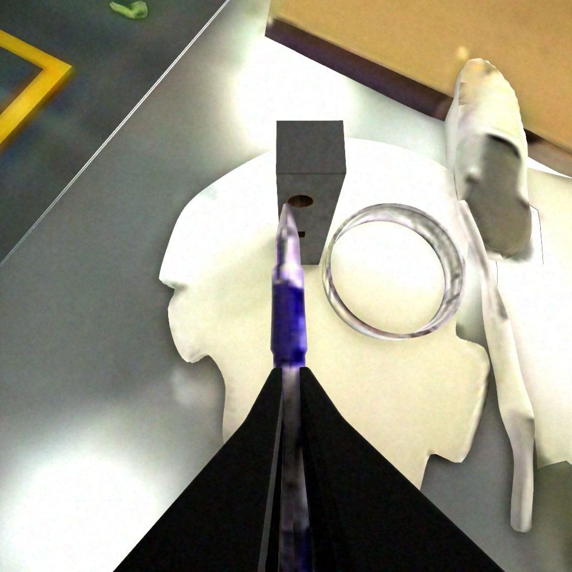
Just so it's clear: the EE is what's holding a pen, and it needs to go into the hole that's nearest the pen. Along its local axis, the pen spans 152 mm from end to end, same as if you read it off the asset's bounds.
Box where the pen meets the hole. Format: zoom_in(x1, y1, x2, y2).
zoom_in(230, 170, 380, 320)
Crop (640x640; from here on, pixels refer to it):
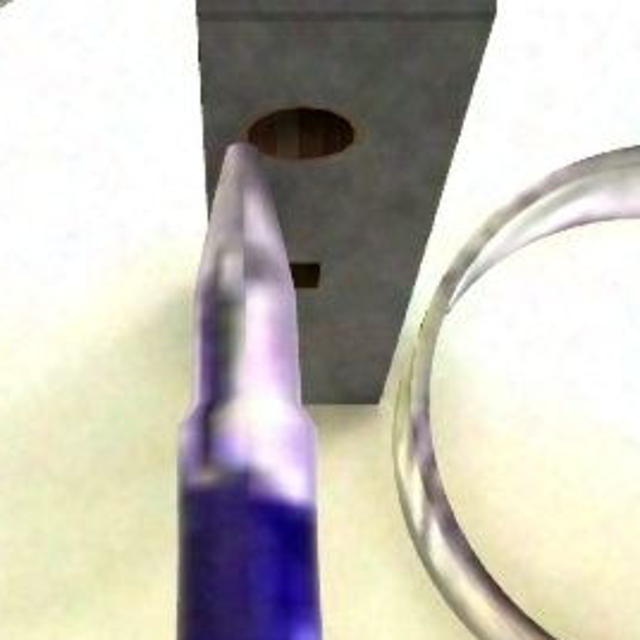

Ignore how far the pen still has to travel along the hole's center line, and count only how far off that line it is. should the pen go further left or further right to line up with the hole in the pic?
further right

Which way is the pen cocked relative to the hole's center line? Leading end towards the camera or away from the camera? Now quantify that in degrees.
6 degrees towards

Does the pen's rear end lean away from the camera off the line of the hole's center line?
Yes

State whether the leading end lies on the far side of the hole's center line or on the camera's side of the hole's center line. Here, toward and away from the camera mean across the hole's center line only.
Camera's side

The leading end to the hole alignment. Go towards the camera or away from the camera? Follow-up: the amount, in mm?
4 mm away
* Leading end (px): (242, 148)
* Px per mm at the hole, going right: 10.7
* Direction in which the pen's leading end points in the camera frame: [-0.02, -0.98, 0.18]
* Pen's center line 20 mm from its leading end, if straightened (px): (243, 354)
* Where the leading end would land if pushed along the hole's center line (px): (242, 114)
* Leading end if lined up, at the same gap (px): (301, 169)
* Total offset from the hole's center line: 7 mm
